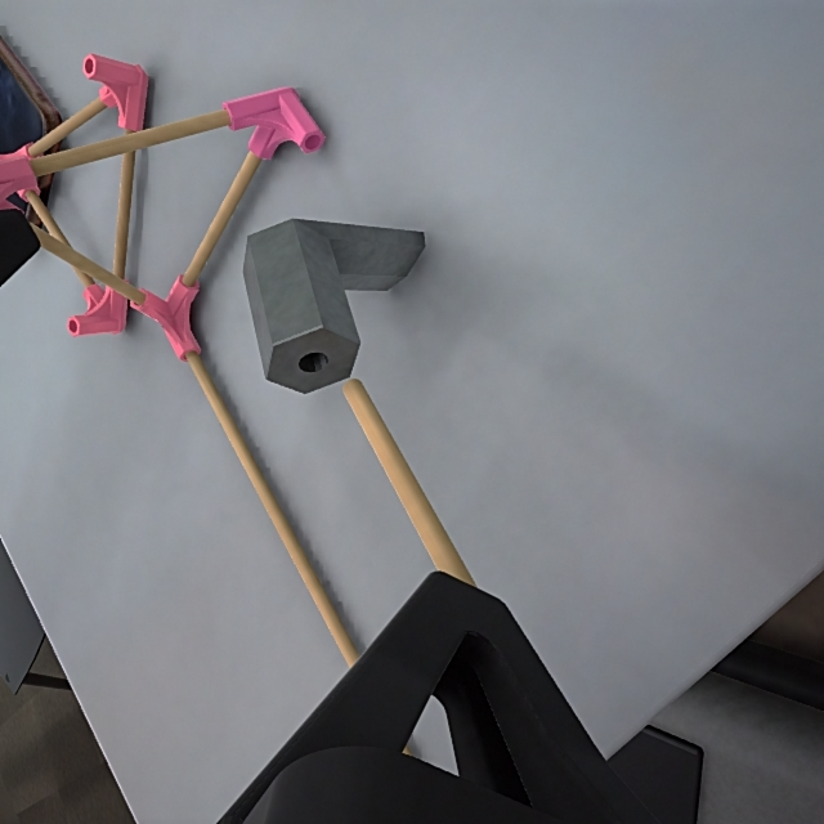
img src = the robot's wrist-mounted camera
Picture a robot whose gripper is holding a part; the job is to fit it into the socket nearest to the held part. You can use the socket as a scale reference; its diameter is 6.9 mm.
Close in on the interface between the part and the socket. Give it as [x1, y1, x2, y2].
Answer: [200, 290, 430, 520]
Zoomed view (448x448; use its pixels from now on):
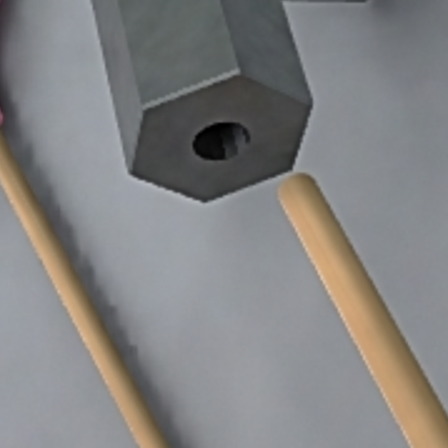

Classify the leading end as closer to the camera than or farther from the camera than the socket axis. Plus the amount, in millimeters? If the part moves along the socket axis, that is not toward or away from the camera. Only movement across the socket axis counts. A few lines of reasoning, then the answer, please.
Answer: Leading end at (295, 187), socket at (221, 141)
Gap along the axis ≈ 5.1 mm
Pushed straight in, it lands at (286, 154)
Its miss has a component of 29.5 px farther from the camera
Scale that way ≈ 5.32 px/mm
Offset = 29.5 / 5.32 = 5.5 mm
Answer: Farther, 5.5 mm

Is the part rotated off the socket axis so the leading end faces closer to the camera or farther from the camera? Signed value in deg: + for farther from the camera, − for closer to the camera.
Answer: 10

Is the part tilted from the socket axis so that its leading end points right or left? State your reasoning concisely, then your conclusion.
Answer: Leading end at (295, 187)
30 mm back along its center line: (391, 361)
If it were straight, that would be at (358, 403)
The difference has a component of 41.2 px right
At about 9.47 px/mm, that's 41.2 / 9.47 = 4.4 mm
Its tail end leans asin(4.4 / 30) = 8° that way, so its leading end points left
Answer: Left
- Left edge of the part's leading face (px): (277, 194)
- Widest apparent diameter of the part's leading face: 40 px
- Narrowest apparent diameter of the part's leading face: 29 px
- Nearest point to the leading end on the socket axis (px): (230, 175)
